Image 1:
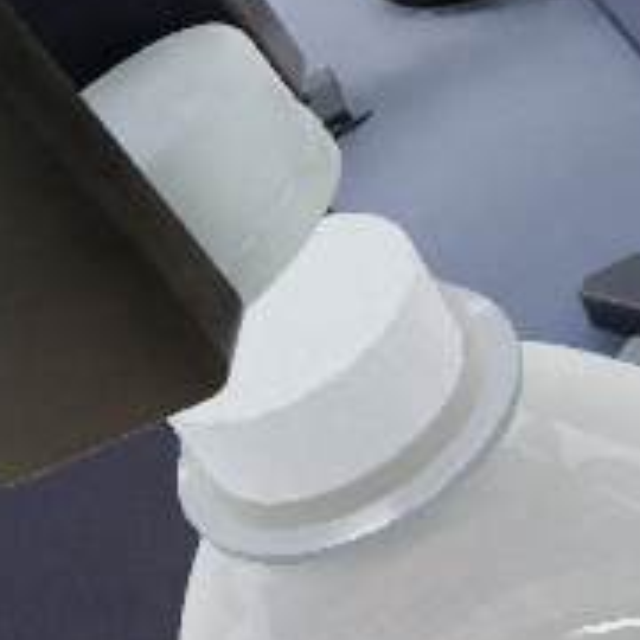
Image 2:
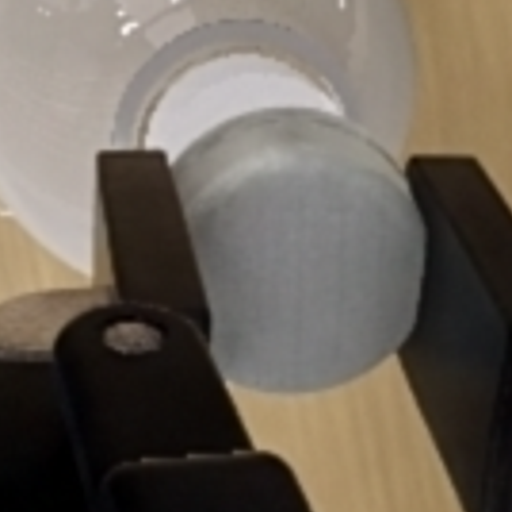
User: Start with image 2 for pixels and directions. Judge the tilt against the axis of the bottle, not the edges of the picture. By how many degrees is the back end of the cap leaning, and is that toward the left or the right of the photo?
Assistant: 3°, toward the left.
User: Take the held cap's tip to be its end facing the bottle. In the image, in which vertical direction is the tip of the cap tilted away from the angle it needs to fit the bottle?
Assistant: Up
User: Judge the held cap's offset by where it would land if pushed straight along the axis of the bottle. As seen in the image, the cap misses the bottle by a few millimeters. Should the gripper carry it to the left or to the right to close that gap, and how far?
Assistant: To the left, 1.1 mm
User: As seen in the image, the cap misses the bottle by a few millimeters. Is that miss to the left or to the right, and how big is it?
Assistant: To the right, 1.1 mm
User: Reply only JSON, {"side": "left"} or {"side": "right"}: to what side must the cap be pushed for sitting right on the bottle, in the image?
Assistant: {"side": "left"}
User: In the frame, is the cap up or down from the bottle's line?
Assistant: It's down from the line in the frame.
